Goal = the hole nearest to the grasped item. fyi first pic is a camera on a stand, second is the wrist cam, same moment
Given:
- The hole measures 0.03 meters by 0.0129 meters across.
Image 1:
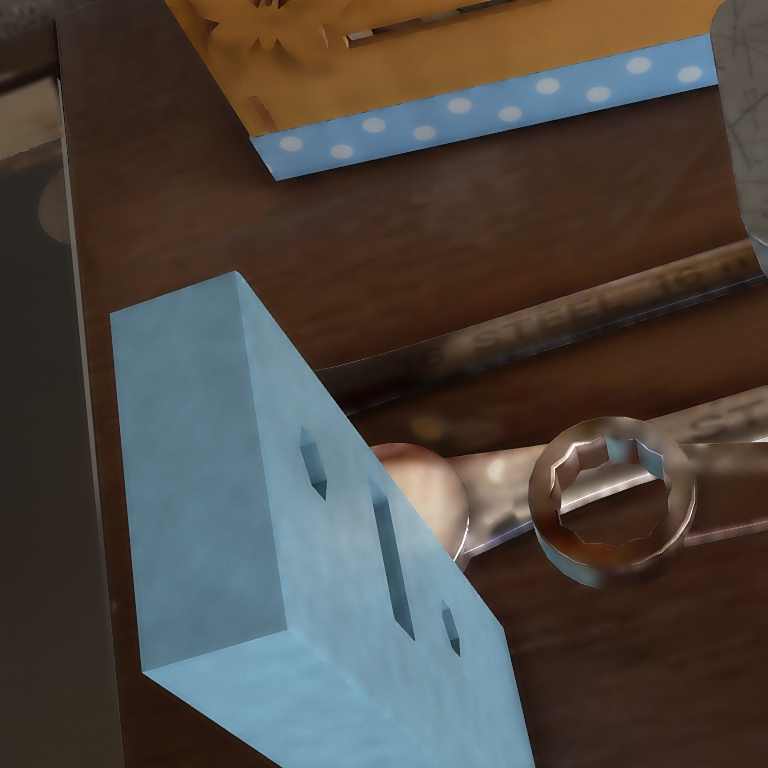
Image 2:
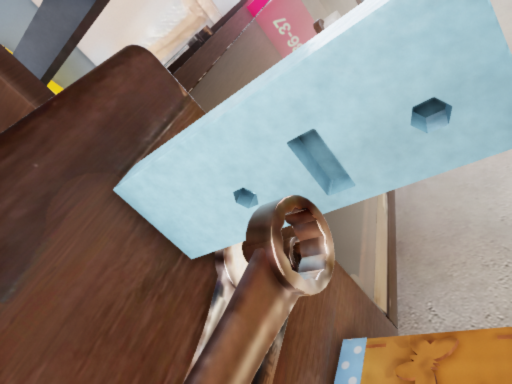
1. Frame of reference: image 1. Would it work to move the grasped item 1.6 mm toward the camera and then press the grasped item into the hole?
No. Swing the grasped item's tail end 10° up in the image, pivoting on its leading end. Then make that move, and push it straight in.
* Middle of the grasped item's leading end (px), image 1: (530, 511)
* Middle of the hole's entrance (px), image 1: (390, 555)
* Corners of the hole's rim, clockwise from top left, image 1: (366, 470), (387, 498), (415, 642), (394, 619)
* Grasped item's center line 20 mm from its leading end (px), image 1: (642, 499)
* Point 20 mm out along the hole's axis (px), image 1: (494, 524)
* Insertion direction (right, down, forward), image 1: [-0.94, 0.30, 0.18]
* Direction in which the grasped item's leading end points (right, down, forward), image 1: [-0.98, 0.13, 0.17]
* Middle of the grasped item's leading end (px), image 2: (308, 215)
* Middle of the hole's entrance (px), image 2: (321, 164)
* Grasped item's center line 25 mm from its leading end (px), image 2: (279, 269)
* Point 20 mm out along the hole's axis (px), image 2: (313, 198)
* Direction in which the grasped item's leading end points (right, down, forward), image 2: [0.44, -0.57, 0.70]
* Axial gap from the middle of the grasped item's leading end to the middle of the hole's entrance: 26.8 mm
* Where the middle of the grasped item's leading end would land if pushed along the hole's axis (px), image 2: (320, 167)
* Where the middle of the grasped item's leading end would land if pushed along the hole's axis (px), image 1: (391, 553)
